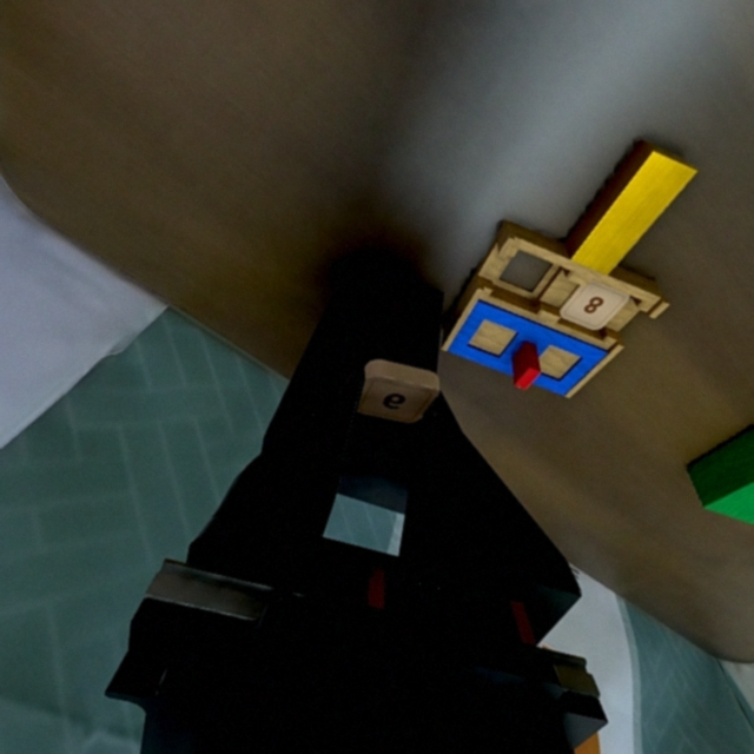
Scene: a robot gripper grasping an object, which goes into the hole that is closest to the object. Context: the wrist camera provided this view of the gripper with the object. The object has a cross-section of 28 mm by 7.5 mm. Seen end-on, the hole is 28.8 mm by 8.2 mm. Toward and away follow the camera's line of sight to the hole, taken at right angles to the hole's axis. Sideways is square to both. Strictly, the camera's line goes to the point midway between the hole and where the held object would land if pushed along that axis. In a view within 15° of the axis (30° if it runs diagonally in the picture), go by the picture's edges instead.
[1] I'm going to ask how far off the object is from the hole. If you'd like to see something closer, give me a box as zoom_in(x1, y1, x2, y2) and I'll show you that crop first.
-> zoom_in(340, 300, 480, 440)
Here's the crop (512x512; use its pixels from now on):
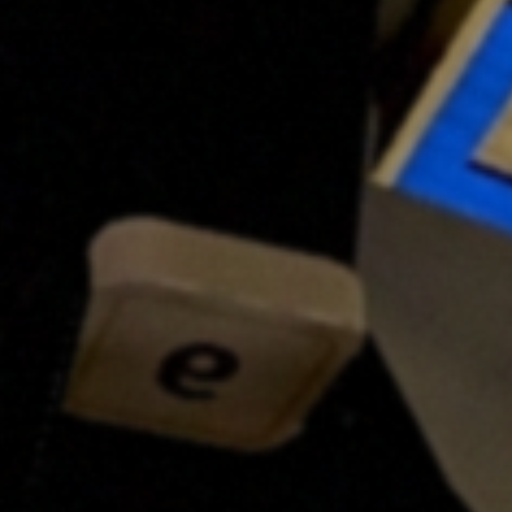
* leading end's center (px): (159, 406)
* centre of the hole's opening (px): (163, 435)
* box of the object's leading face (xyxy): [49, 355, 263, 457]
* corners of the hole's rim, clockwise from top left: (49, 367), (287, 448), (280, 505), (33, 422)
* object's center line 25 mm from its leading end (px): (234, 285)
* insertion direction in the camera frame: [-0.29, 0.65, 0.70]
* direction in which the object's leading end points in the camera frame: [-0.28, 0.54, 0.79]
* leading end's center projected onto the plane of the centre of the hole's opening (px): (155, 415)
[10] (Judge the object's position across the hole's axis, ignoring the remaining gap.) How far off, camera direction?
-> 2 mm too far from the camera.
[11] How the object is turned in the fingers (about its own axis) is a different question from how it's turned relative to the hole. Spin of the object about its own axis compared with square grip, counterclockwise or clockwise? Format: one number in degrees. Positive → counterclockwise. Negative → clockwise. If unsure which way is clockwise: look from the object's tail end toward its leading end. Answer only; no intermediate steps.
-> 6
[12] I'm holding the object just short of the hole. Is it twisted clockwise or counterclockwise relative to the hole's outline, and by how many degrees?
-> Counterclockwise, 8 degrees.
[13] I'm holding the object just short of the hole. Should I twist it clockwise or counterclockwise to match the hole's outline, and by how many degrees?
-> Clockwise, 8 degrees.
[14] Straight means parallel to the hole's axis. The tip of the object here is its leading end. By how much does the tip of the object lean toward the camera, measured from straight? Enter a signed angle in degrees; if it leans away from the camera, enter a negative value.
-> -8°
